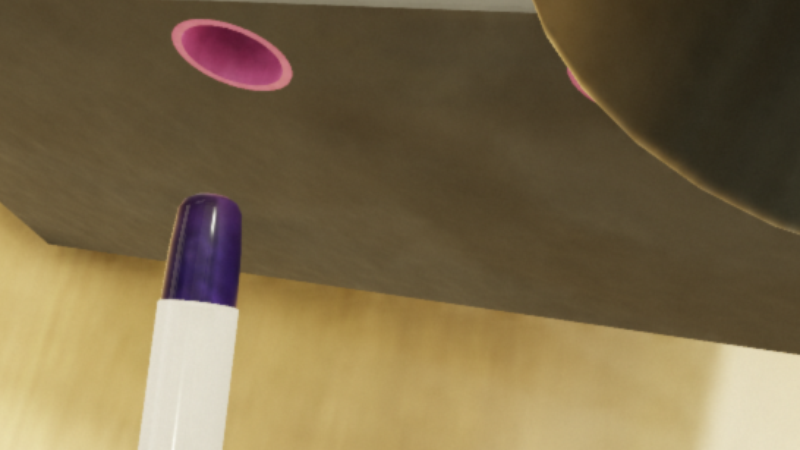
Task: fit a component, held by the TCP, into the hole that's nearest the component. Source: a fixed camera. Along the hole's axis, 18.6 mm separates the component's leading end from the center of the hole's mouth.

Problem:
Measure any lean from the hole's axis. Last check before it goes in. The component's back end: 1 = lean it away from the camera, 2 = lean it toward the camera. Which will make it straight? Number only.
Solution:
2

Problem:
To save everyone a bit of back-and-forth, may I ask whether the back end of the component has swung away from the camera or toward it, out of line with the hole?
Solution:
Away

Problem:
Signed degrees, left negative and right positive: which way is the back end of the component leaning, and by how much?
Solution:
+14°

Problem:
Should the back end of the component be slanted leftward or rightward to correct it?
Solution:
It should be slanted leftward.

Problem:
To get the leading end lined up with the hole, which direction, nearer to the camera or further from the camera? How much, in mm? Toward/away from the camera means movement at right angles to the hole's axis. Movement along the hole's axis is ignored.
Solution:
Nearer, 2.6 mm
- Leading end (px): (212, 194)
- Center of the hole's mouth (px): (231, 56)
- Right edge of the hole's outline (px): (281, 76)
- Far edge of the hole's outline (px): (223, 78)
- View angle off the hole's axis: 63°
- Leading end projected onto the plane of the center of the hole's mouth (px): (259, 76)
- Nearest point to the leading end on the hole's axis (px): (183, 175)
